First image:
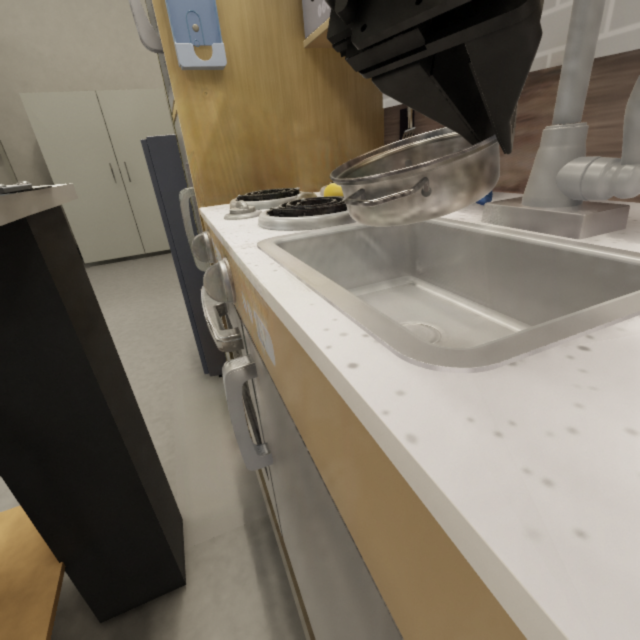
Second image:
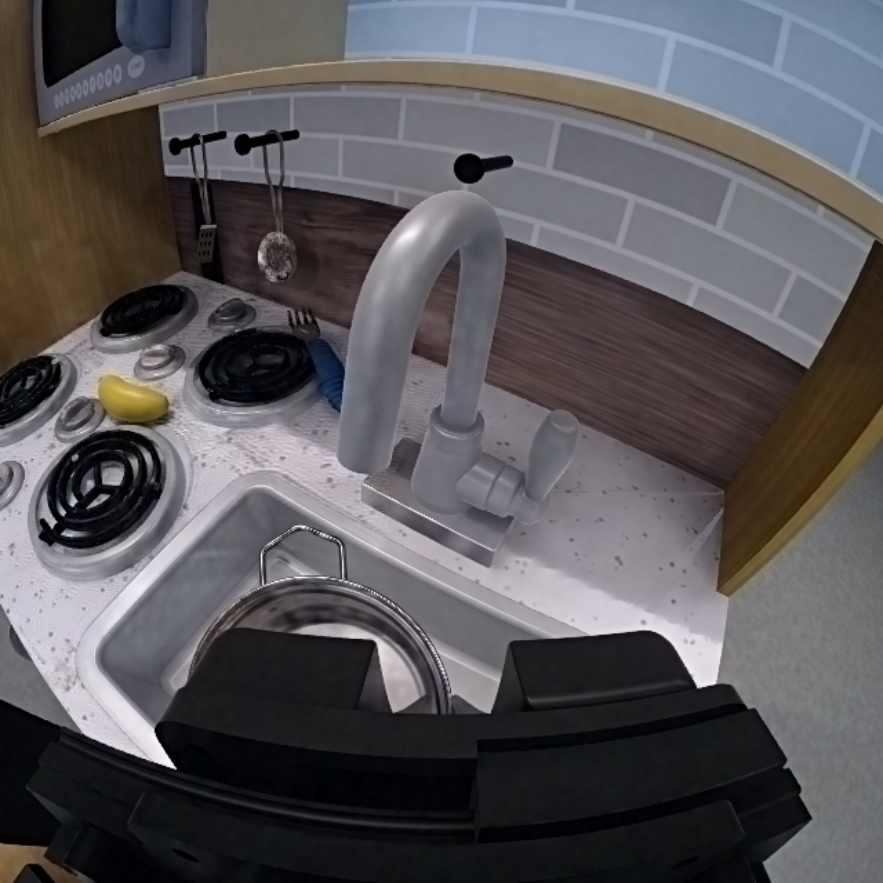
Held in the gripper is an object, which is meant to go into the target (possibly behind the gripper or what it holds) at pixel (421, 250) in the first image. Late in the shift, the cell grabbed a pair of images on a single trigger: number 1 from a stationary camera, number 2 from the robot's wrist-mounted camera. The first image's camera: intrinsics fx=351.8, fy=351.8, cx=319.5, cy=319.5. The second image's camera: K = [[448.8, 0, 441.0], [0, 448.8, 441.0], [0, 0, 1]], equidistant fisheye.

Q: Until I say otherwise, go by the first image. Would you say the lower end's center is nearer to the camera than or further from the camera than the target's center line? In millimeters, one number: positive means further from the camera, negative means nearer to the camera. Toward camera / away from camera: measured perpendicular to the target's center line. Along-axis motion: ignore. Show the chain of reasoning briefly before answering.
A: The first image: lower end at (420, 201), target at (421, 250)
The second image: lower end at (329, 707), target at (327, 679)
Let g be the gap along the axis, d the offset away from the first image's camera, and s the offset to the right in the first image
s ≈ -2.1 mm
In the first image it looks 29.9 mm out along the axis: 0.96 g + 0.26 d = 29.9
In the second image it looks -11.4 mm out along the axis: 0.27 g + 0.96 d - 0.11 s = -11.4
Solving: g = 37.3 mm, d = -22.6 mm
So: -22.6

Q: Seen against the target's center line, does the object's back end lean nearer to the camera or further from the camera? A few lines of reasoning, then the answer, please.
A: If it were straight, the object would be seen about 82° from end-on
It's seen about 74° from end-on
Its back end leans 82 - 74 = 8° nearer to the camera, so its lower end points further from the camera
So: Nearer

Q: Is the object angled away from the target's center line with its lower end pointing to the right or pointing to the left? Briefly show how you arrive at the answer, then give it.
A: Lower end at (420, 201)
30 mm back along its center line: (412, 150)
If it were straight, that would be at (422, 147)
The difference has a component of 9.9 px to the left
At about 1.8 px/mm, that's 9.9 / 1.8 = 5.5 mm
Its back end leans asin(5.5 / 30) = 11° that way, so its lower end points to the right
So: Right

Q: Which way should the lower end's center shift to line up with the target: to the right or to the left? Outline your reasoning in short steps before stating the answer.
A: Lower end at (420, 201), target at (421, 250)
Gap along the axis ≈ 37.3 mm
Pushed straight in, it lands at (418, 260)
Its miss has a component of 3.1 px to the left
Scale that way ≈ 1.5 px/mm
Offset = 3.1 / 1.5 = 2.1 mm
So: Right

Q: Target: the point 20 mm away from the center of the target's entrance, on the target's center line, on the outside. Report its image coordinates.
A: (422, 222)

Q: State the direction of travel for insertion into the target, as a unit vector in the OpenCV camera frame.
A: [0.09, 0.90, 0.43]

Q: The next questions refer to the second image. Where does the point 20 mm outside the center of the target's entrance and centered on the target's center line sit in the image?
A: (322, 668)

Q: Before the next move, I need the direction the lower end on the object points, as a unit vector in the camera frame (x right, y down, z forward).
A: [0.01, 0.55, 0.84]

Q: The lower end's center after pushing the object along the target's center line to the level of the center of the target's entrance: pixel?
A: (338, 721)

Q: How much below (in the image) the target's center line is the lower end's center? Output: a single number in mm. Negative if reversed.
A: 21.7

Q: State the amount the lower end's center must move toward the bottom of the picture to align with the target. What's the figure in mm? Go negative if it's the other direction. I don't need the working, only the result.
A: -21.7

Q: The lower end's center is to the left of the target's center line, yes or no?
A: No

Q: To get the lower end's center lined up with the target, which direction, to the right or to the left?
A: Left
